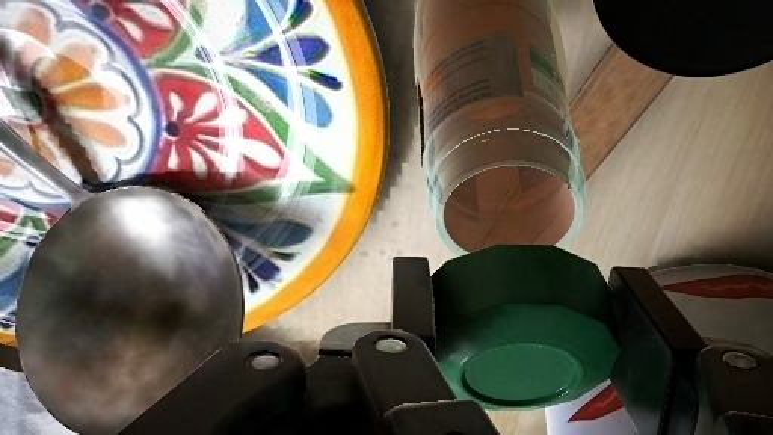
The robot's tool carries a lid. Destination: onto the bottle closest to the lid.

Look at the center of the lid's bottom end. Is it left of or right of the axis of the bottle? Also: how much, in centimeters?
0.17 cm left
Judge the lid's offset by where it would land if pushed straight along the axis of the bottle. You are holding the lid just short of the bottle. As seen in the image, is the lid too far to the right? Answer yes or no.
No
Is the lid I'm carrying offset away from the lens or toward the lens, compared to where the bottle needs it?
It's offset away from the lens.
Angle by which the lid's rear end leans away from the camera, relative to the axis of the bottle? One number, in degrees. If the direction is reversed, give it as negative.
5
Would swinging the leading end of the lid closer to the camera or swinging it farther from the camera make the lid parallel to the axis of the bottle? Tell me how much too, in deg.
5 degrees farther
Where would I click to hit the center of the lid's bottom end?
[511, 305]
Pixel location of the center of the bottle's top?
[509, 217]
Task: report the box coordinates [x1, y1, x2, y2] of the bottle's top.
[434, 158, 585, 269]
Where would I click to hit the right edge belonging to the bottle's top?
[585, 208]
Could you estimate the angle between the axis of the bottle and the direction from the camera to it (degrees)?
43
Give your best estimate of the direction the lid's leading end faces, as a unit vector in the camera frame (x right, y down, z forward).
[0.02, -0.74, 0.67]
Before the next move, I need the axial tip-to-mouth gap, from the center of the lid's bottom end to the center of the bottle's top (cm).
2.52
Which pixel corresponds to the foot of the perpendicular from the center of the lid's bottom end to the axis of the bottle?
[519, 299]
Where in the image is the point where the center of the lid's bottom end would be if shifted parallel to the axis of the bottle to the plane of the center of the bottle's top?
[502, 223]
